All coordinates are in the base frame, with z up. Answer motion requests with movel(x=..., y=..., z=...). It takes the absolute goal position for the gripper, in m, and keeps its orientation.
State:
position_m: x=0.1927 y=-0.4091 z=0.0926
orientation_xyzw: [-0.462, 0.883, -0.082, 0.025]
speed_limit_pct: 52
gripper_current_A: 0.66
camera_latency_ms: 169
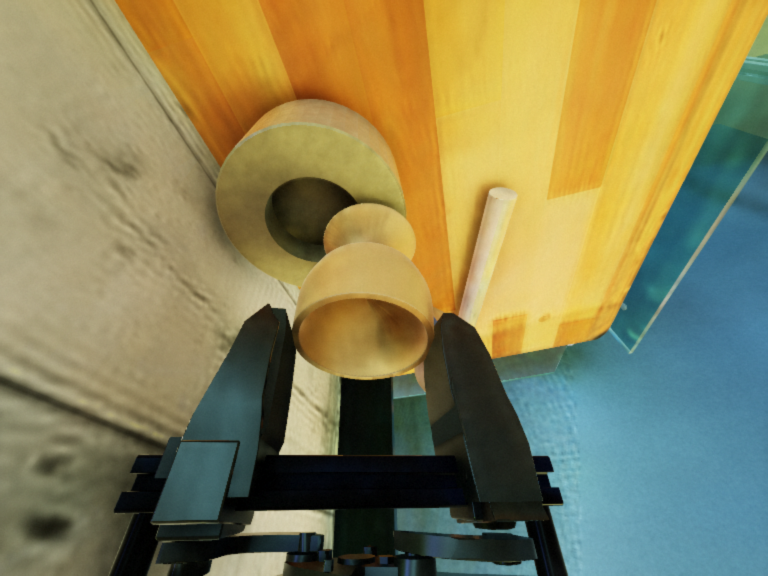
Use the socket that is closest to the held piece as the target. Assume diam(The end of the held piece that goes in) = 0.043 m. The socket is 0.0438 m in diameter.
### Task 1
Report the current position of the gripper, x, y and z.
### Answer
x=0.1927 y=-0.4091 z=0.0926
